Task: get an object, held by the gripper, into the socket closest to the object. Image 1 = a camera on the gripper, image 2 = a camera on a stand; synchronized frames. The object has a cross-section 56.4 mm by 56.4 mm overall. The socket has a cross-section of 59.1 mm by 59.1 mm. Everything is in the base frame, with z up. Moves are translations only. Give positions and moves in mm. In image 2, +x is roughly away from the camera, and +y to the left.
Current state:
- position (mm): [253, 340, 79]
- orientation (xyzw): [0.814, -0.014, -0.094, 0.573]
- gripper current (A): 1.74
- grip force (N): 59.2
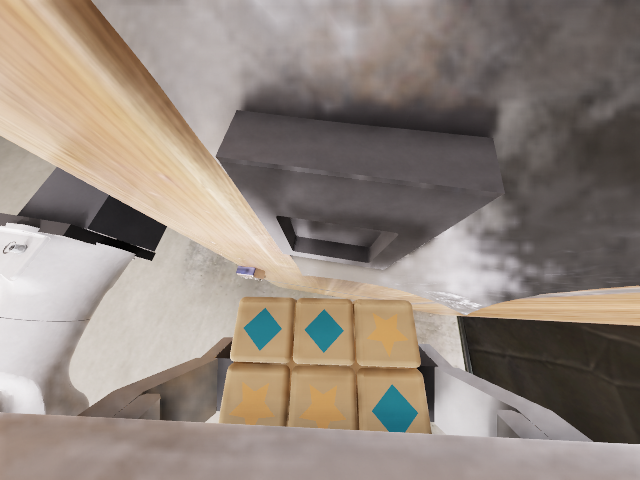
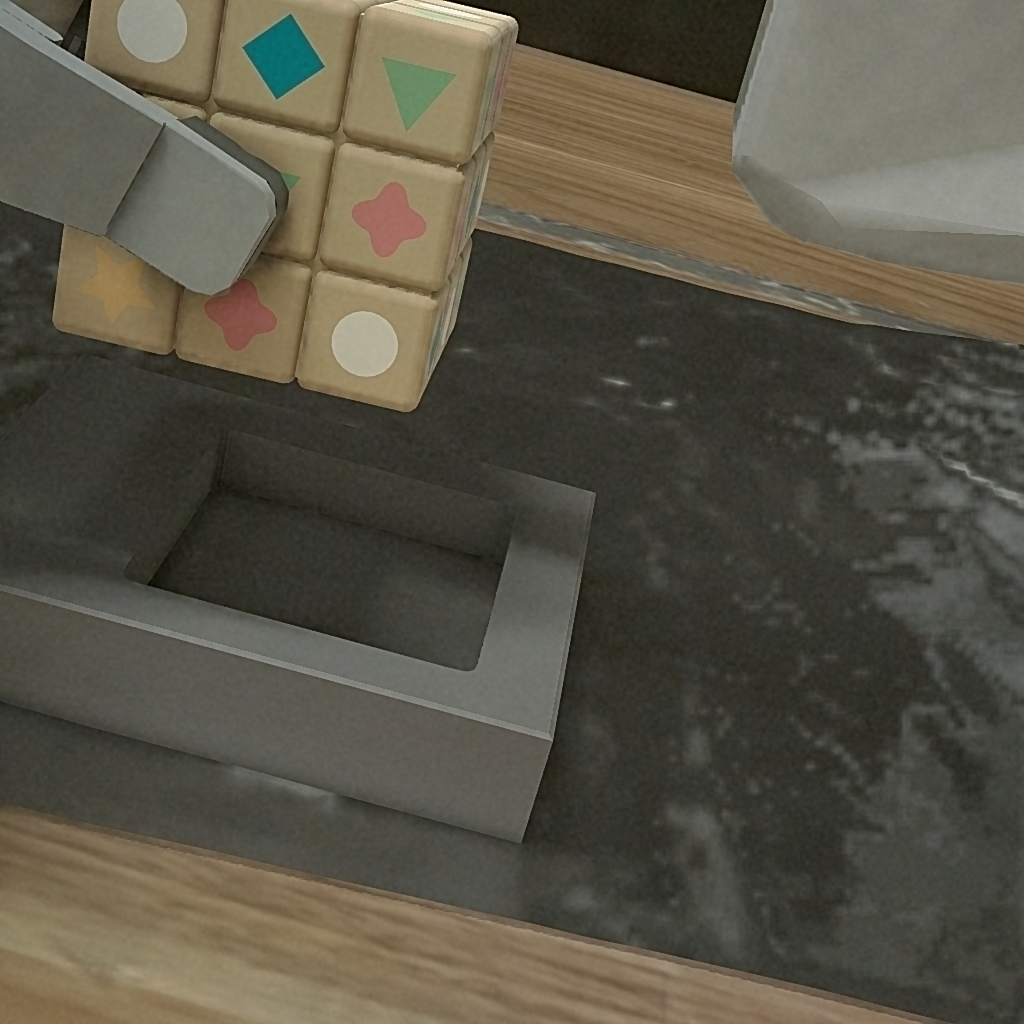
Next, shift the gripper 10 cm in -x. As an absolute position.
[153, 340, 79]
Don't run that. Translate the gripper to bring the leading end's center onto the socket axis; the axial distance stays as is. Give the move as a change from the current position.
[-3, -18, 0]
